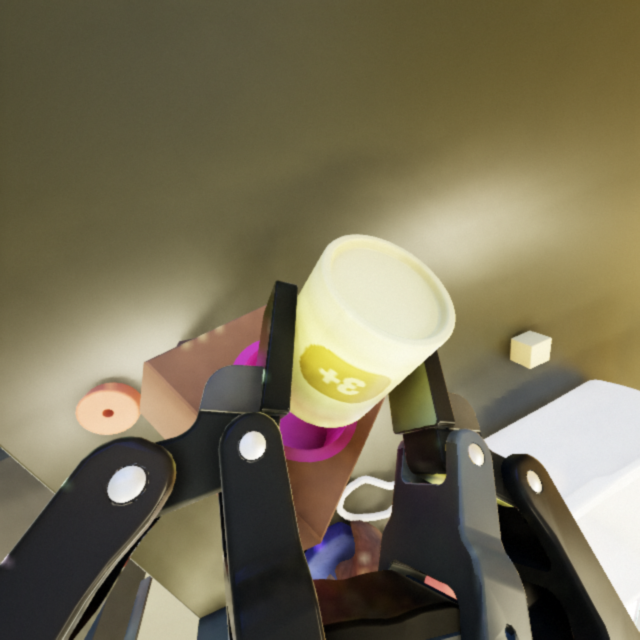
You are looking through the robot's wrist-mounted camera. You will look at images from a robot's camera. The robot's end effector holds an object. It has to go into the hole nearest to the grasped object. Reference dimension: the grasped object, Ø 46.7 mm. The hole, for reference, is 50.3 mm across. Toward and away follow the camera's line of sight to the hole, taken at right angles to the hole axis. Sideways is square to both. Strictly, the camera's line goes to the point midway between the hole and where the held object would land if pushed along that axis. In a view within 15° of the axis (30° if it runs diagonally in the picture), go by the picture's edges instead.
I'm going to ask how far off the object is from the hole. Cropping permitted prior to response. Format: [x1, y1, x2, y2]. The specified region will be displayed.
[130, 180, 460, 510]
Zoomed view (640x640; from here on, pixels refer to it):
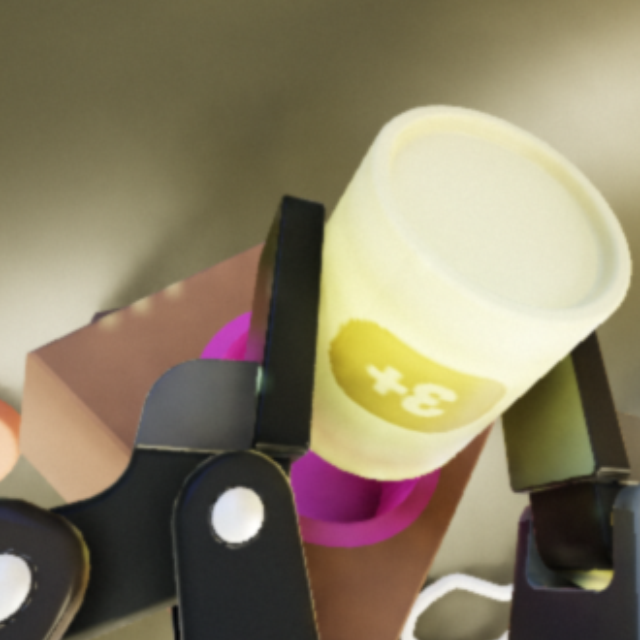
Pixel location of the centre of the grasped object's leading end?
[378, 360]
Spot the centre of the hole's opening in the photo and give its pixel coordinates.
[328, 404]
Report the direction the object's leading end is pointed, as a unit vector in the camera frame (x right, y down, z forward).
[-0.33, 0.57, 0.75]
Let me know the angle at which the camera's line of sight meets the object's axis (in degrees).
34°
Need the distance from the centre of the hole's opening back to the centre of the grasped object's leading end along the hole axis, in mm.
17.2 mm
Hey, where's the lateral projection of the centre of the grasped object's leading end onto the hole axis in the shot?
[361, 358]
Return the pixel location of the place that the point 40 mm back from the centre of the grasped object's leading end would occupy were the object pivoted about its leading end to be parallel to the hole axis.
[492, 212]
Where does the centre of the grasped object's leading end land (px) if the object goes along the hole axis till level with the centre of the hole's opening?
[344, 405]
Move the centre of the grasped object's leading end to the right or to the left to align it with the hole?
Left
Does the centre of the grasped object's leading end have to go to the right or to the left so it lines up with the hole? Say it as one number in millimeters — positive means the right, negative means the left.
-3.1
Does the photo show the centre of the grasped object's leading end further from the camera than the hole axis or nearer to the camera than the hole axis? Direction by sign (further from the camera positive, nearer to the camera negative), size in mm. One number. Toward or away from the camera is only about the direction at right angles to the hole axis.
2.5
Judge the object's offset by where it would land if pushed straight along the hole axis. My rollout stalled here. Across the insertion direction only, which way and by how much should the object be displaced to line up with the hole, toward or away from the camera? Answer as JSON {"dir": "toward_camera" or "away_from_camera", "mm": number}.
{"dir": "toward_camera", "mm": 2.5}
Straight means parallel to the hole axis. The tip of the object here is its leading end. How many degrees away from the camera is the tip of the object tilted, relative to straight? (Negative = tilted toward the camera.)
14°
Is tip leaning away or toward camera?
away
